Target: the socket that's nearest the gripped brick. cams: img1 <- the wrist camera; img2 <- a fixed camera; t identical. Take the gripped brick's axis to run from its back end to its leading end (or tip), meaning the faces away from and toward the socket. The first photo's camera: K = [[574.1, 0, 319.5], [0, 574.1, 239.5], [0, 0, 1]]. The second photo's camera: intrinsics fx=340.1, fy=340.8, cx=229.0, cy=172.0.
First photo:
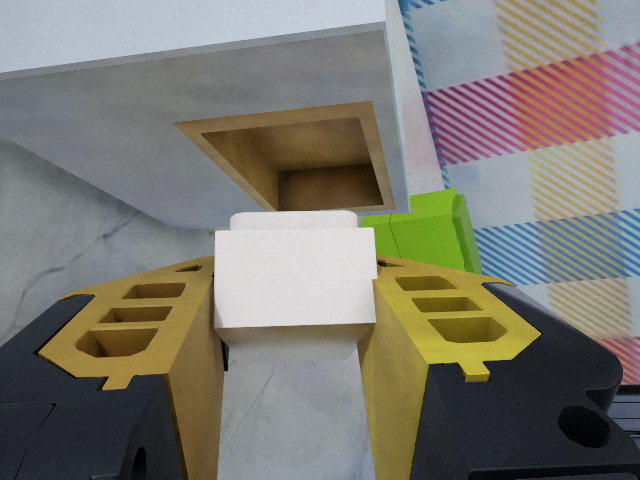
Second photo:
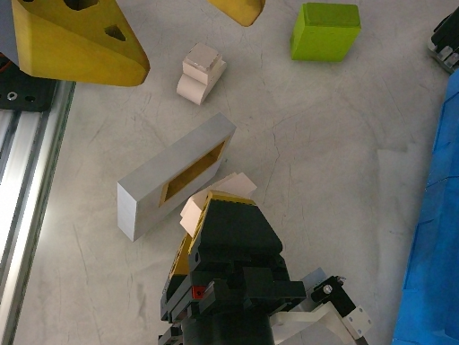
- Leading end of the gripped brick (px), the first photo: (292, 252)
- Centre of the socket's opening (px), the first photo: (309, 175)
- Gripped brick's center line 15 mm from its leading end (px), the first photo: (294, 310)
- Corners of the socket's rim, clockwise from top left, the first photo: (199, 133), (358, 116), (384, 204), (278, 213)
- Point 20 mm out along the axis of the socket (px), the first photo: (311, 249)
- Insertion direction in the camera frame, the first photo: [-0.03, -0.97, 0.22]
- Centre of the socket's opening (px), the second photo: (195, 170)
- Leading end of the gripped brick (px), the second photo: (208, 192)
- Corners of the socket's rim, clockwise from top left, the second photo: (169, 182), (225, 139), (216, 160), (164, 202)
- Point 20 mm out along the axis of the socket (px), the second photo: (211, 186)
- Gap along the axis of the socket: 21 mm
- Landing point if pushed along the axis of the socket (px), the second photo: (191, 175)
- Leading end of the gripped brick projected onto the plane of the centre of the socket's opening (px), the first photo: (291, 172)
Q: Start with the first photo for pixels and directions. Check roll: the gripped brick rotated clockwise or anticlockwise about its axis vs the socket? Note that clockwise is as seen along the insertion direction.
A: Clockwise
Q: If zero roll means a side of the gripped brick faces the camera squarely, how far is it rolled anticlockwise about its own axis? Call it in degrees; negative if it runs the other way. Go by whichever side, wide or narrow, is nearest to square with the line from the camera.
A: -1.2
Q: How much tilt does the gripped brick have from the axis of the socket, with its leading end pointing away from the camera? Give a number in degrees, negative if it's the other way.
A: 5.0
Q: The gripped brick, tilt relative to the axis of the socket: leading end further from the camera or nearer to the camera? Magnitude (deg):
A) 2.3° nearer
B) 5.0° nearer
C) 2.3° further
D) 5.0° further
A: D
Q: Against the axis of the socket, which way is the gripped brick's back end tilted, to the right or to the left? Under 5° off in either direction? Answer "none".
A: none
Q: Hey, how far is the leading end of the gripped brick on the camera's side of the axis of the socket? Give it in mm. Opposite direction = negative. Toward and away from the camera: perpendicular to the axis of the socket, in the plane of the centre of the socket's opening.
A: 3
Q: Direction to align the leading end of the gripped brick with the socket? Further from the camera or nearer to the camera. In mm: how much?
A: Further, 3 mm
